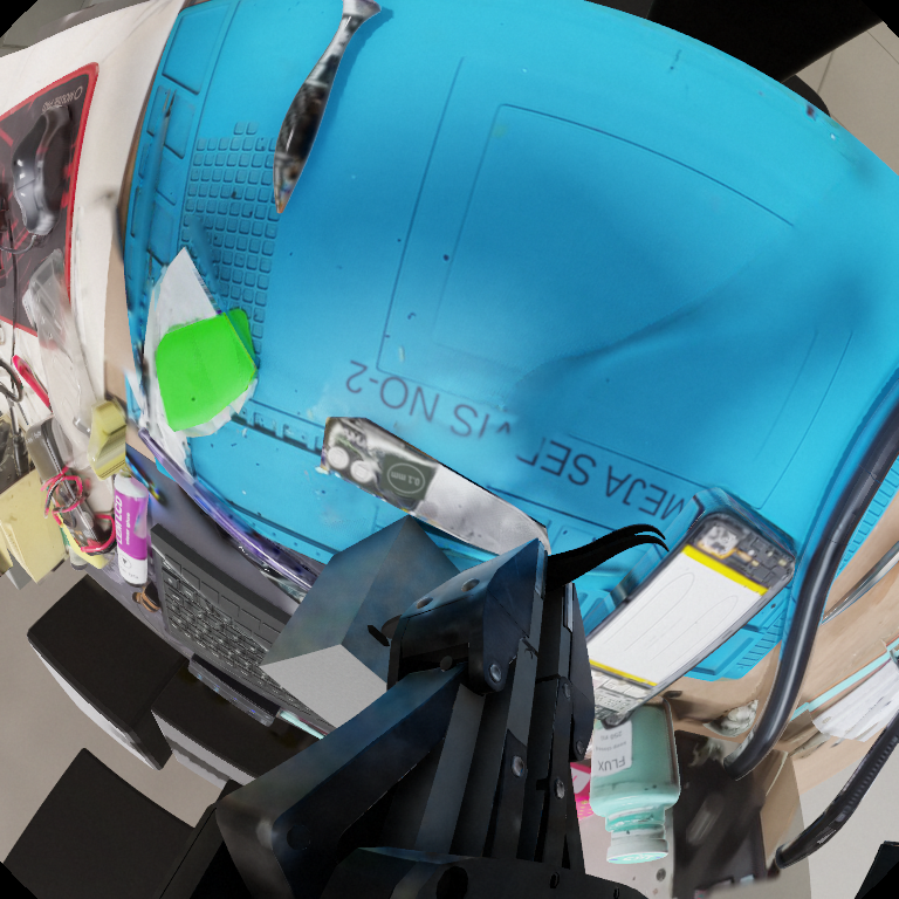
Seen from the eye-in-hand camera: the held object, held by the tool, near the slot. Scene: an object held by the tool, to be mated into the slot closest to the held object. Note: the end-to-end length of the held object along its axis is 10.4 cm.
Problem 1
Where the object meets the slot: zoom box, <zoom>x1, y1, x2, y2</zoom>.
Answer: <zoom>320, 600, 440, 720</zoom>
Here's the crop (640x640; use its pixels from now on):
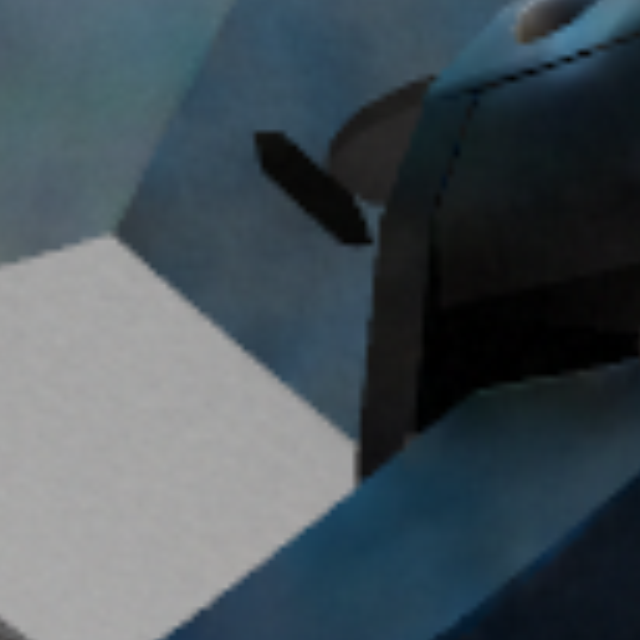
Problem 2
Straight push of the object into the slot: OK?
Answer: Not yet. Move the object 1.7 mm closer to the camera. Then guide it straight in.
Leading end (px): (348, 175)
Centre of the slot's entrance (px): (313, 189)
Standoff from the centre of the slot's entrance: 2.3 mm
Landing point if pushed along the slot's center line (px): (327, 182)
